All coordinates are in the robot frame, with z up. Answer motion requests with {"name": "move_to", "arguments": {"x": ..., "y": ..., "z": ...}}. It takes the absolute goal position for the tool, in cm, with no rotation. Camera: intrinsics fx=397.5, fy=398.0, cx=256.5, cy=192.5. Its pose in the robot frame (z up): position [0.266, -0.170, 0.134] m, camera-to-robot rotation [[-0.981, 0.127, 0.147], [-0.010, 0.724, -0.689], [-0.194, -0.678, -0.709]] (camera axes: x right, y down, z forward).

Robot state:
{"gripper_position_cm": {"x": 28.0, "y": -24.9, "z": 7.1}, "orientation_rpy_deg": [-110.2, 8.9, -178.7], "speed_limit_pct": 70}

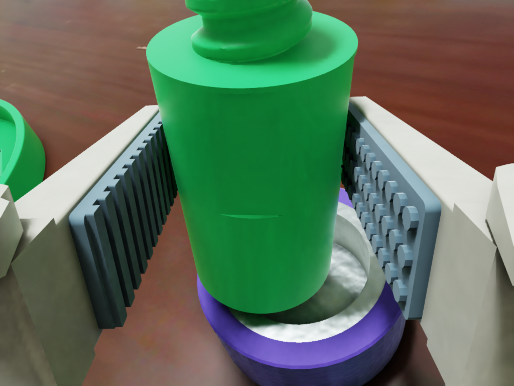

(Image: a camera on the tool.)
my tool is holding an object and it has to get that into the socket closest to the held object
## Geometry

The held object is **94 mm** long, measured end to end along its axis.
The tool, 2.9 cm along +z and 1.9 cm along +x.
{"name": "move_to", "arguments": {"x": 29.9, "y": -24.9, "z": 10.0}}
